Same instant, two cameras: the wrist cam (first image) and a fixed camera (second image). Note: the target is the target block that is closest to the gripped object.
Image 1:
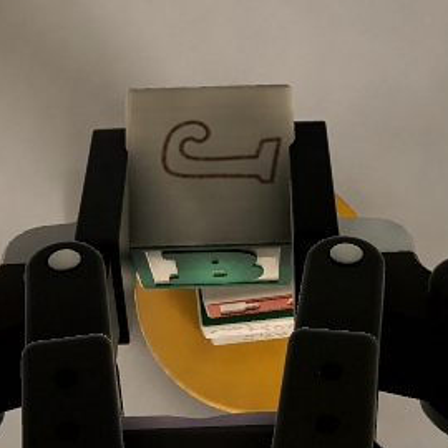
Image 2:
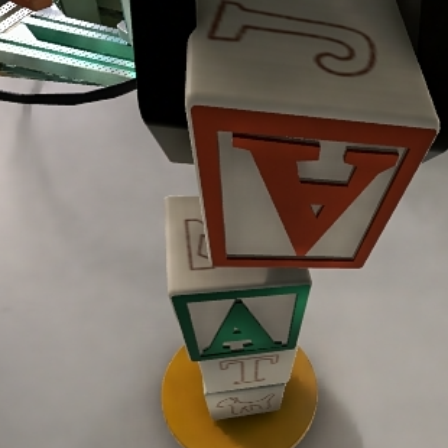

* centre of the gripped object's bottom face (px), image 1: (215, 216)
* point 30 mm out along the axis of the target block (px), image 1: (269, 195)
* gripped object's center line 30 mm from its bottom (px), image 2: (310, 35)
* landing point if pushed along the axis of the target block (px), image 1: (216, 222)
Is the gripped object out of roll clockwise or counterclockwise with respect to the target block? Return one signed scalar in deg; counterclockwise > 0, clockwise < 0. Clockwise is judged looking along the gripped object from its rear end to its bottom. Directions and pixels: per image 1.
-6
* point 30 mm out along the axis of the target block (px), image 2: (228, 79)
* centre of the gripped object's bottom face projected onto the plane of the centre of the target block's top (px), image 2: (280, 238)
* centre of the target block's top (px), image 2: (235, 236)
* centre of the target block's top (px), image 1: (266, 224)
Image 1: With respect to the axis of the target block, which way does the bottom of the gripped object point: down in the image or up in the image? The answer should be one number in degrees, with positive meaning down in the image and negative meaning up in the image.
8
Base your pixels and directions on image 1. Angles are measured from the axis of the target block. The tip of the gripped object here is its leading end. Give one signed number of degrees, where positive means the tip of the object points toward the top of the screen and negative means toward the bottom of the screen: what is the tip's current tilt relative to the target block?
-8
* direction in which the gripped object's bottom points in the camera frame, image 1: [0.02, 0.33, 0.94]
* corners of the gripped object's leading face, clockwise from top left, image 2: (209, 152), (342, 162), (363, 271), (209, 269)
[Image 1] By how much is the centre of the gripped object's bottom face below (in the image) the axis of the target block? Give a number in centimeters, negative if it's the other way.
-0.03
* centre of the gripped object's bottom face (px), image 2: (283, 209)
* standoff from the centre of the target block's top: 0.80 cm
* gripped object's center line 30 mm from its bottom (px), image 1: (210, 162)
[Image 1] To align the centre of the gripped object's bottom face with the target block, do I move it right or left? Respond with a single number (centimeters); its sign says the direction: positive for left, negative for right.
-1.03
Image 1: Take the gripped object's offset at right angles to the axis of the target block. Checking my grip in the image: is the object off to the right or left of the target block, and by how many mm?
Left, 10.3 mm
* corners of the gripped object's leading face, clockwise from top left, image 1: (141, 148), (287, 144), (294, 286), (140, 291)
